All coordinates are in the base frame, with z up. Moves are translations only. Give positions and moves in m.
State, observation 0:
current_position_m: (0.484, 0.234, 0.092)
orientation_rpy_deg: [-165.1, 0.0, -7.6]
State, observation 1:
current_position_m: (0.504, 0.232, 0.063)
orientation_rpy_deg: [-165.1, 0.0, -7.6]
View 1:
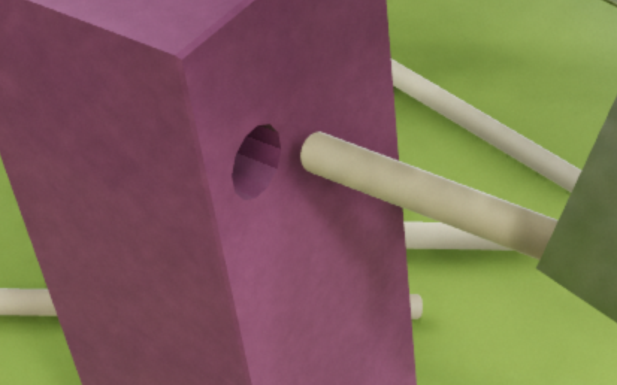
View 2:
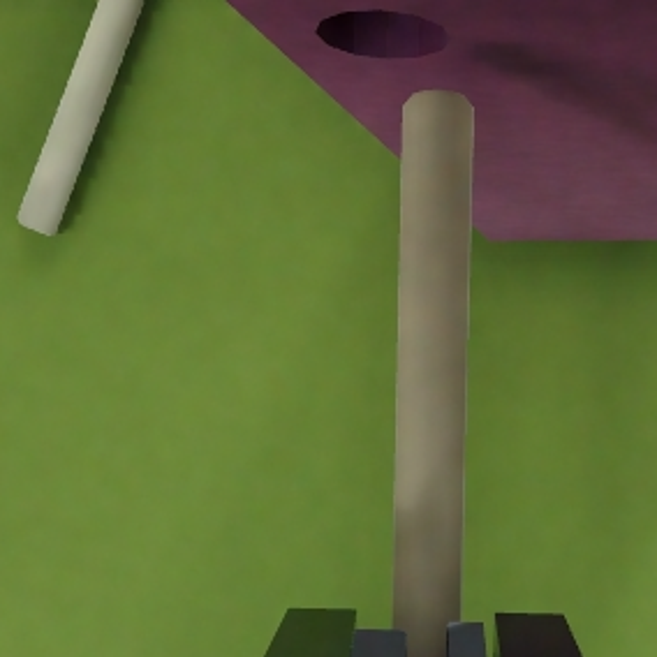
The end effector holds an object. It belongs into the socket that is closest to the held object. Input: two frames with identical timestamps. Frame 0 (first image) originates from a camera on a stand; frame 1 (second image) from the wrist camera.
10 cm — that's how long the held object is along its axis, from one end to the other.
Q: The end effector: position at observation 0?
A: (0.484, 0.234, 0.092)

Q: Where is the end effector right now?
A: (0.504, 0.232, 0.063)
